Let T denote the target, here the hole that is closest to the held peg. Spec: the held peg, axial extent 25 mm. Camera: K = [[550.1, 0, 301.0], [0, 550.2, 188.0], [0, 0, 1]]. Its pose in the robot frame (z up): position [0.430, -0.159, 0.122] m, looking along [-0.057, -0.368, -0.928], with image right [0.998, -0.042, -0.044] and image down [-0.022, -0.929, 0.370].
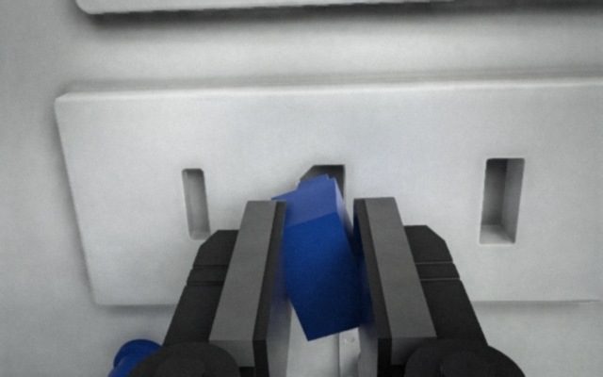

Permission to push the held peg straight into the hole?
Yes. It's lined up and straight, so slide it straight in.
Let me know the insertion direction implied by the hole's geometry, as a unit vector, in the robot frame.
[0.00, 0.00, -1.00]
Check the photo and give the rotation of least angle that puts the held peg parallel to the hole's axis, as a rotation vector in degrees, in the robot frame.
[1, -1, 0]
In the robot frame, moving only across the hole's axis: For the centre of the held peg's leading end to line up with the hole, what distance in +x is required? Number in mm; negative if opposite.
-0.1
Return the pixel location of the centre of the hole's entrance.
(321, 207)
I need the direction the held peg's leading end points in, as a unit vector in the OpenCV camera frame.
[0.03, -0.36, 0.93]
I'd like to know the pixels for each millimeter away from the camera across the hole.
4.3
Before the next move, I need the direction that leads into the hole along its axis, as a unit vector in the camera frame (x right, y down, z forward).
[0.04, -0.37, 0.93]
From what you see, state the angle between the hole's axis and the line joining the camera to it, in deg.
24 deg
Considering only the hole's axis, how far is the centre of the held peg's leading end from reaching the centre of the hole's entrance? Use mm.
4.8 mm
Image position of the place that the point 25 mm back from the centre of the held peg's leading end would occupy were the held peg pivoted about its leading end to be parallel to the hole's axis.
(319, 280)
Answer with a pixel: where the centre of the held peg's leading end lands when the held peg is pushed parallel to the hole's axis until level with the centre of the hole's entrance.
(321, 206)
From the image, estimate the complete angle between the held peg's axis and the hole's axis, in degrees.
1 deg
